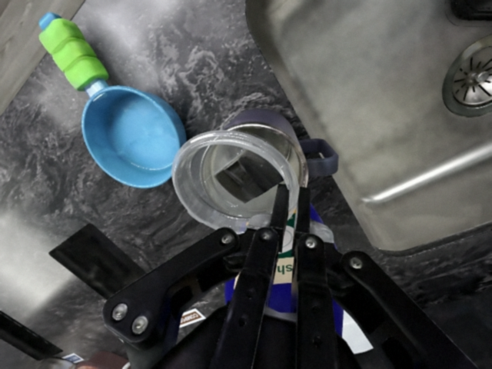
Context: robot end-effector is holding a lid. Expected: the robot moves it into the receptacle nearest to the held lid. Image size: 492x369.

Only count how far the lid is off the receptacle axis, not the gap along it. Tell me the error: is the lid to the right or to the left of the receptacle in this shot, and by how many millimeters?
To the left, 10.7 millimeters
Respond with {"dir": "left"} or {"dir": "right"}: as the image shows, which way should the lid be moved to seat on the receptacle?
{"dir": "right"}
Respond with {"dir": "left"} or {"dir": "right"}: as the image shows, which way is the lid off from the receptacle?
{"dir": "left"}
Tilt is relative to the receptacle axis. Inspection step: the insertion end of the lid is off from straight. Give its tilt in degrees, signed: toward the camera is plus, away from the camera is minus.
13°
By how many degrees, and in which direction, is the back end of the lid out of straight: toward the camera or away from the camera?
13°, away from the camera
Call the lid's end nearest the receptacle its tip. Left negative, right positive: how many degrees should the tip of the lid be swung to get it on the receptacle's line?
-2°
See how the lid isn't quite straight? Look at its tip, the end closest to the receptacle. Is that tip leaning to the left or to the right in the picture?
Right
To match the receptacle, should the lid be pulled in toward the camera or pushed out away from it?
Pushed out
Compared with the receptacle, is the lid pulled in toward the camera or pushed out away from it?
Pulled in
